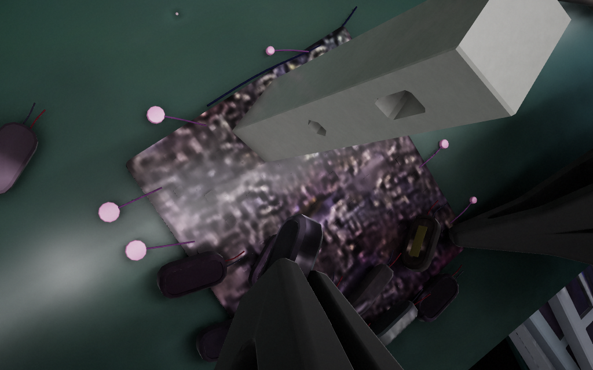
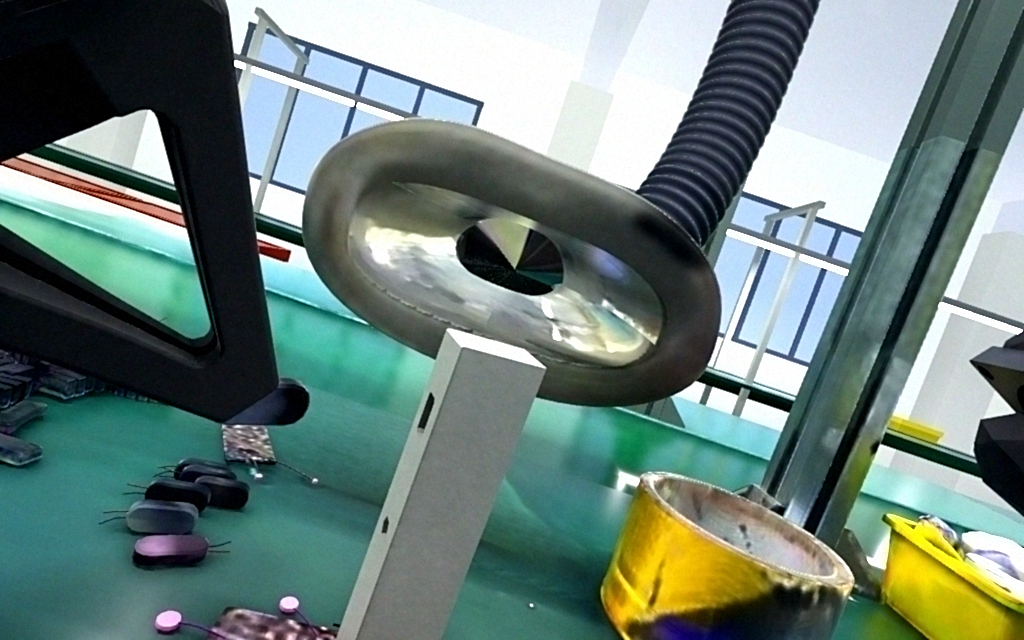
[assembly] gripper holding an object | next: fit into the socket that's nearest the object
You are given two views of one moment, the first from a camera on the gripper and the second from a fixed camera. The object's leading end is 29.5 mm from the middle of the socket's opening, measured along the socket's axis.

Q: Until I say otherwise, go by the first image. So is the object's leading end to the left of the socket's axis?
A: Yes

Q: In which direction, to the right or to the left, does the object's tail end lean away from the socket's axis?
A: Right

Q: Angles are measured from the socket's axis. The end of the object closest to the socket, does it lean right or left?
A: It leans left.

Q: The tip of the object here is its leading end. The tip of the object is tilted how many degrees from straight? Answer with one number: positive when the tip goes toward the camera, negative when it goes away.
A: +9°

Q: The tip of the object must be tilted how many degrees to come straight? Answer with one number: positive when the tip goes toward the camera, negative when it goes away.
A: -9°

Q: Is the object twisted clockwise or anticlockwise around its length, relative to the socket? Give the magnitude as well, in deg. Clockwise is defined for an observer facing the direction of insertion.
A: 0 degrees

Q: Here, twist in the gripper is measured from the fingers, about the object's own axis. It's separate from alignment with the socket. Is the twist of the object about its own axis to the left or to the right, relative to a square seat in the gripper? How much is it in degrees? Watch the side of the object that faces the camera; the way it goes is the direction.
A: 1 degree left

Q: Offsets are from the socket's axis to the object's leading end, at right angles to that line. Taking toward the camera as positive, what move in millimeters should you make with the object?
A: 3 mm

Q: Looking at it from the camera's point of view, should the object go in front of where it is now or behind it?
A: front
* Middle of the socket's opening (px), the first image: (398, 105)
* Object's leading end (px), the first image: (307, 217)
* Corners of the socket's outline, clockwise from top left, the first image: (371, 100), (408, 89), (428, 111), (390, 120)
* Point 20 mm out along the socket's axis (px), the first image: (346, 181)
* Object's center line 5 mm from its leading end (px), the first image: (297, 241)
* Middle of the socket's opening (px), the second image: (425, 415)
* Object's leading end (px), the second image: (306, 402)
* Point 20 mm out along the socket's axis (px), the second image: (349, 400)
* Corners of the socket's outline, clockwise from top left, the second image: (430, 390), (435, 399), (420, 441), (416, 430)
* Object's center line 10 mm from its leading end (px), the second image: (263, 400)
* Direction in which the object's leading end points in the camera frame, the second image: [0.75, 0.14, 0.64]
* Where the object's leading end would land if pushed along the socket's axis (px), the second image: (420, 424)
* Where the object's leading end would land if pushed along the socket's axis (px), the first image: (385, 104)

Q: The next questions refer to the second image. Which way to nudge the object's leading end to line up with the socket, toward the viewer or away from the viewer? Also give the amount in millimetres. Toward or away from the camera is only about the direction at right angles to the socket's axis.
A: 2 mm toward
